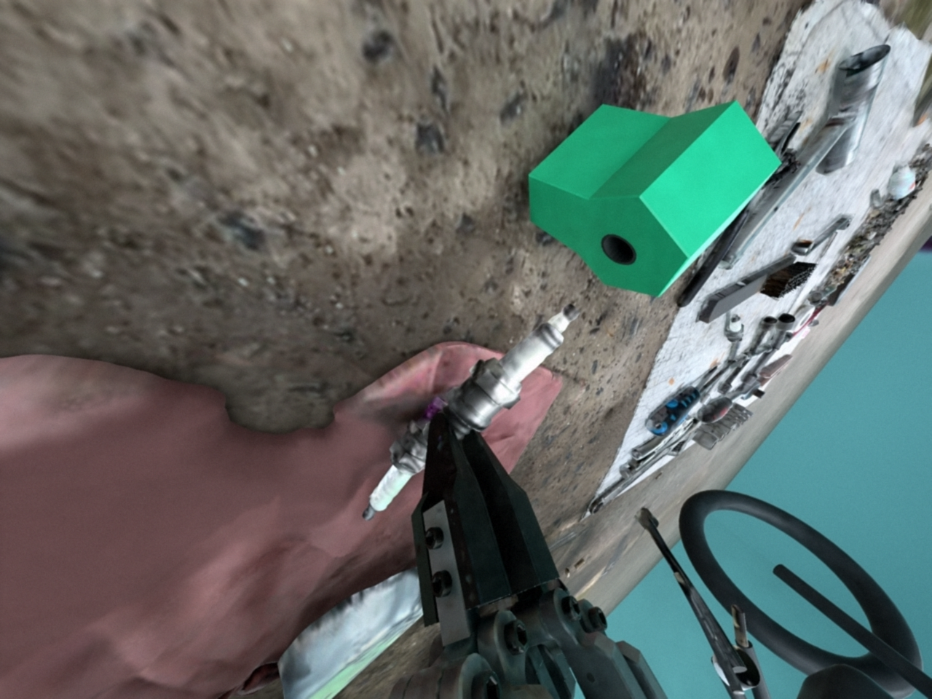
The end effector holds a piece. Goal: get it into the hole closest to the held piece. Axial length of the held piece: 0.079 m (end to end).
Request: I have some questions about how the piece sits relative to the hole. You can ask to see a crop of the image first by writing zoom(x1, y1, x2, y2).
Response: zoom(450, 130, 720, 400)
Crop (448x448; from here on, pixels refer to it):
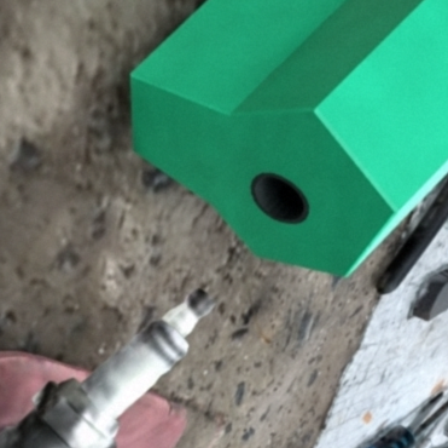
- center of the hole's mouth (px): [278, 199]
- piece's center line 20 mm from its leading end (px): [142, 358]
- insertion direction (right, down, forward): [0.71, -0.70, 0.07]
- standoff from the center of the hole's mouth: 33 mm
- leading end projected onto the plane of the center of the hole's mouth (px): [304, 196]

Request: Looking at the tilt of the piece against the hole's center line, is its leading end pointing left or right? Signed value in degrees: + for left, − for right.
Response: 0

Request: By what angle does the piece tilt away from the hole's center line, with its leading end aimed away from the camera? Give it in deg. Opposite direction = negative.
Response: -11

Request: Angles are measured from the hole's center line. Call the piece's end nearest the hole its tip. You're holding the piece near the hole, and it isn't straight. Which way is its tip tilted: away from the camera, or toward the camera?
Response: toward

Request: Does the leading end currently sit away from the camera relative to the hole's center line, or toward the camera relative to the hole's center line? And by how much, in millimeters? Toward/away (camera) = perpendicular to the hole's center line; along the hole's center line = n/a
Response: 6 mm toward

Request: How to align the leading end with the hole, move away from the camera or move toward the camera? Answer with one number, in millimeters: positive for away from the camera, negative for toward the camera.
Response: 6
